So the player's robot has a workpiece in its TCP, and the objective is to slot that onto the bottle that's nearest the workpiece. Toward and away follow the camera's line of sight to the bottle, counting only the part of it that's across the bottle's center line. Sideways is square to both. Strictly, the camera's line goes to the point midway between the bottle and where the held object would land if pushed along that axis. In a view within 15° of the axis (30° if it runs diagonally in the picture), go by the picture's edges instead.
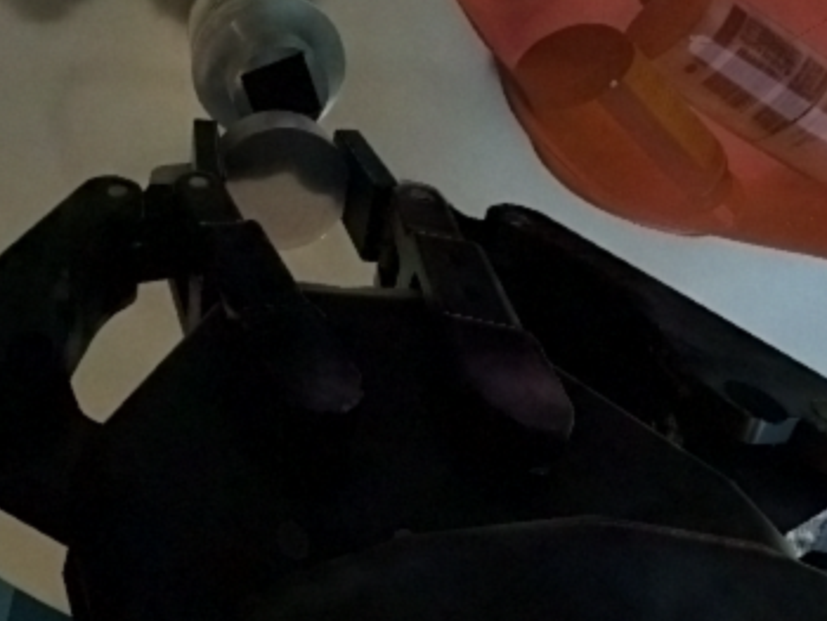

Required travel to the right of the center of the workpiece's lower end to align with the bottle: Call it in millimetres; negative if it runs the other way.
11.9

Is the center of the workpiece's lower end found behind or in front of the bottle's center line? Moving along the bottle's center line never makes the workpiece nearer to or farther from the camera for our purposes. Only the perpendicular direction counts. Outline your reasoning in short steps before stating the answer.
Leading end at (273, 170), bottle at (281, 92)
Gap along the axis ≈ 15.0 mm
Pushed straight on, it lands at (265, 147)
Its miss has a component of 45.0 px away from the viewer
Scale that way ≈ 2.8 px/mm
Offset = 45.0 / 2.8 = 16.1 mm
So: behind
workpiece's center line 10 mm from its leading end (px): (279, 186)
